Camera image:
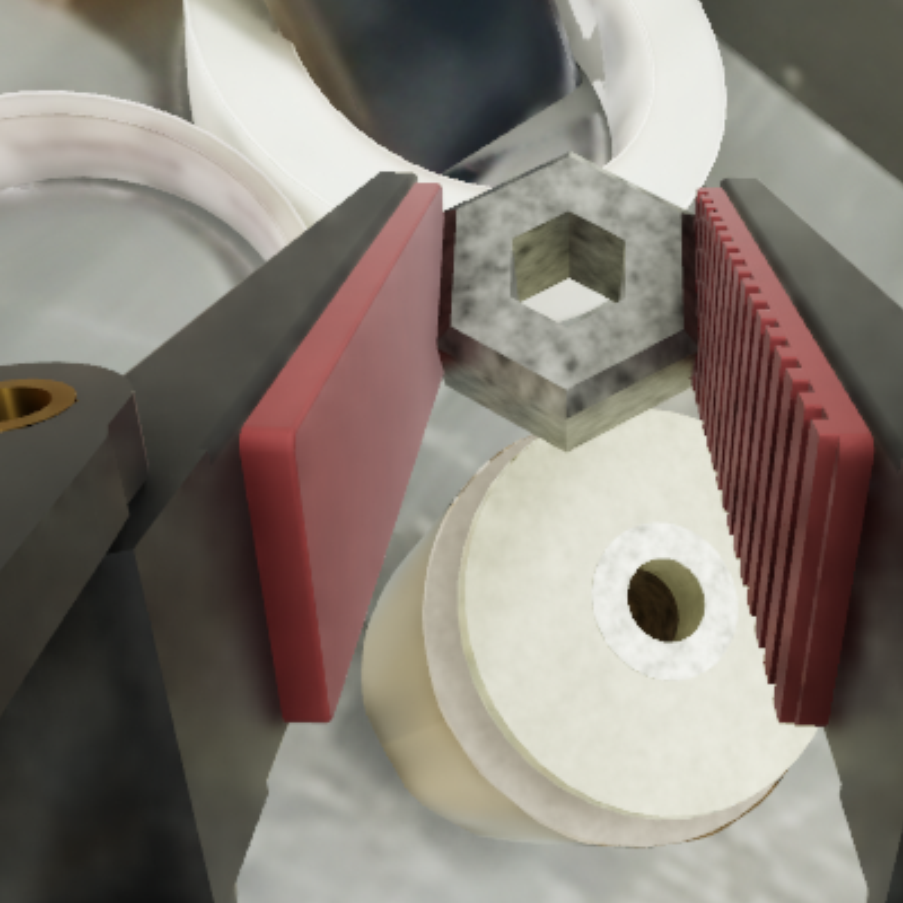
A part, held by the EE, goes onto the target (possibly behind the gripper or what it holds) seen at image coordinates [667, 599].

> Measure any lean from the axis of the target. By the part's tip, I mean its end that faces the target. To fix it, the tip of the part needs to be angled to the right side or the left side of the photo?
It needs to be angled to the left side.
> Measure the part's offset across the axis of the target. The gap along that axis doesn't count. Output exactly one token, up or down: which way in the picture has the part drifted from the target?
up
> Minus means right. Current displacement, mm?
30.0 mm
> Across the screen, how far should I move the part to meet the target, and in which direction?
30.0 mm to the right
